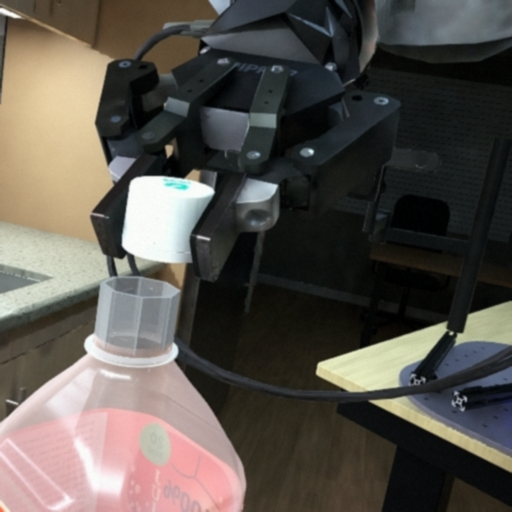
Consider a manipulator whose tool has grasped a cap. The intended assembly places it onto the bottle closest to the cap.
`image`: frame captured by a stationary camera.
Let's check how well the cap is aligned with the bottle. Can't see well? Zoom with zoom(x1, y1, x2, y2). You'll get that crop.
zoom(50, 130, 240, 320)
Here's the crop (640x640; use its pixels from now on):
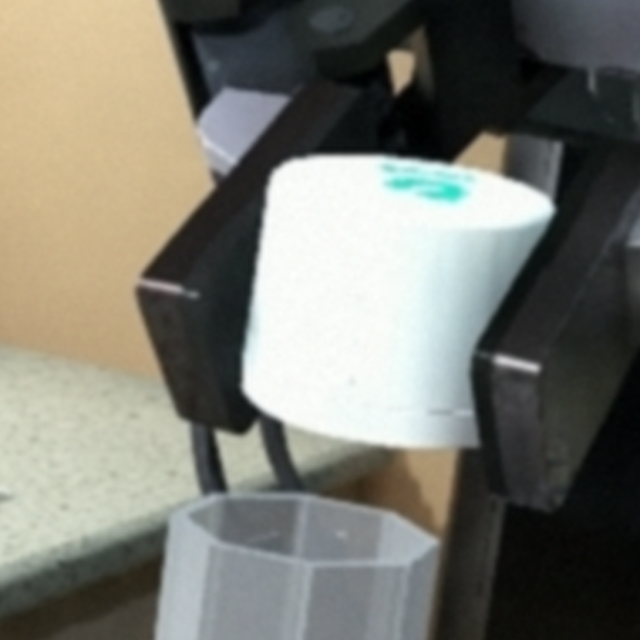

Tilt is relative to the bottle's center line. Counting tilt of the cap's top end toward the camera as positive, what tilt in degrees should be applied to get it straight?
-7.2°

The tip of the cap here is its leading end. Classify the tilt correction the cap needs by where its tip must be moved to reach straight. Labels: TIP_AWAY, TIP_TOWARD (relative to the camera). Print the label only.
TIP_TOWARD

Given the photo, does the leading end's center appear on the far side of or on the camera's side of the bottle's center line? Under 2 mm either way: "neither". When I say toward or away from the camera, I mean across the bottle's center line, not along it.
Far side

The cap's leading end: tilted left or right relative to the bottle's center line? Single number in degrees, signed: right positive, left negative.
2.4

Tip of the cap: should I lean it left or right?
Left.

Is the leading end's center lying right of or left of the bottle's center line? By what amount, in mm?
Right, 7.1 mm

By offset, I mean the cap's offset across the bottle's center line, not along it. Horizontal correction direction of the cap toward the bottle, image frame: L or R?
L

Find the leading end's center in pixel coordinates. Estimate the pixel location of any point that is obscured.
(395, 397)

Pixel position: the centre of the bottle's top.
(307, 527)

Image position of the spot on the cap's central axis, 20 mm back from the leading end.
(414, 217)

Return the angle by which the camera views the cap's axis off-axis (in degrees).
71.7°

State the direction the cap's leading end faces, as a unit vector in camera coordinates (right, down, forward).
[-0.15, 0.94, 0.31]

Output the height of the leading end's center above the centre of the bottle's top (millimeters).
12.5 mm

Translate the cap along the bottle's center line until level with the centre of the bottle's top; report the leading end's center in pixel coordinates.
(379, 507)

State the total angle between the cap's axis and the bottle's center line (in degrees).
7.6°
